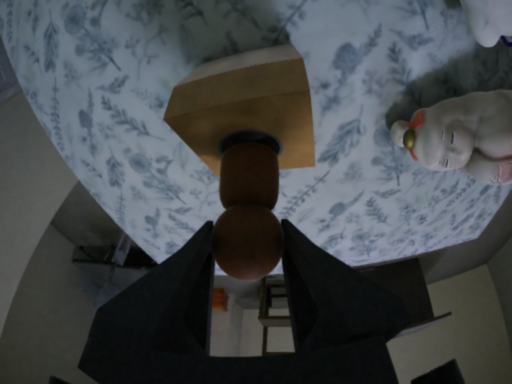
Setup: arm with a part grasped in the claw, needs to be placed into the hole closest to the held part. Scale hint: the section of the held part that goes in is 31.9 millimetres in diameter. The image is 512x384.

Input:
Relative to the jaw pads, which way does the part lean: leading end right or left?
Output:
Right

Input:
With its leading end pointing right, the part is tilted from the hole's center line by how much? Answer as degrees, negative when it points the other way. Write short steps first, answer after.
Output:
Leading end at (250, 156)
50 mm back along its center line: (247, 246)
If it were straight, that would be at (247, 246)
The difference has a component of 0.3 px right
At about 2.06 px/mm, that's 0.3 / 2.06 = 0.1 mm
Its tail end leans asin(0.1 / 50) = 0° that way
Answer: 0

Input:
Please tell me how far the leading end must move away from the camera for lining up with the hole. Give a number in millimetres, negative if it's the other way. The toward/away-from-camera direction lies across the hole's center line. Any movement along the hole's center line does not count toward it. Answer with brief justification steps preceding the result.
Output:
Leading end at (250, 156), hole at (250, 149)
Gap along the axis ≈ 3.4 mm
Pushed straight in, it lands at (250, 151)
Its miss has a component of 1.7 px away from the camera
Scale that way ≈ 0.93 px/mm
Offset = 1.7 / 0.93 = 1.8 mm
Answer: -1.8
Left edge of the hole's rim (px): (220, 148)
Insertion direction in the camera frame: [0.02, -0.93, 0.36]
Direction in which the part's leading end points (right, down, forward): [0.02, -0.93, 0.36]
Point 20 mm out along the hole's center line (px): (249, 181)
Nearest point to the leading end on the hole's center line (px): (250, 154)
